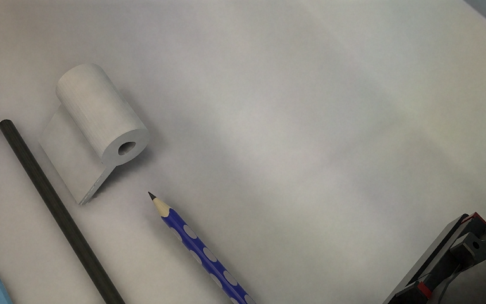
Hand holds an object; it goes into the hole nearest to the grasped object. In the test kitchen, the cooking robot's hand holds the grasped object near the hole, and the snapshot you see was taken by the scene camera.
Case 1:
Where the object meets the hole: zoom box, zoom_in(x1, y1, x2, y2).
zoom_in(50, 100, 200, 250)
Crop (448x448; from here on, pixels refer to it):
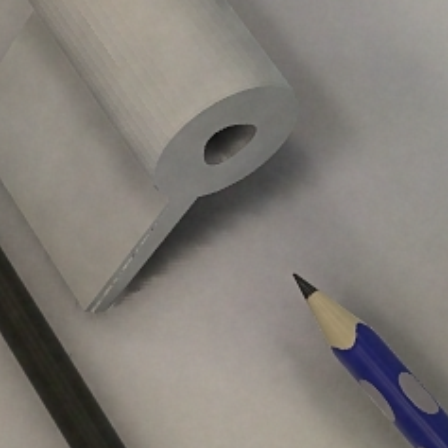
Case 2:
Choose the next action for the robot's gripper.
Tilt the object's back end 5° left and 6° towards the camera, pivoting on its leading end. Move the object 3.4 mm right and 7.9 mm towards the camera. Then guide it straight in.
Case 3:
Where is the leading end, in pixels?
(293, 274)
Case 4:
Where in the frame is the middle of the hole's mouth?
(228, 143)
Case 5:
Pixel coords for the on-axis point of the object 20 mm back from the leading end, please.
(375, 367)
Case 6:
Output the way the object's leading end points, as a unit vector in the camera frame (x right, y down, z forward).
[-0.67, -0.71, 0.24]
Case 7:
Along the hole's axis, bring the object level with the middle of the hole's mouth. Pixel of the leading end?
(223, 174)
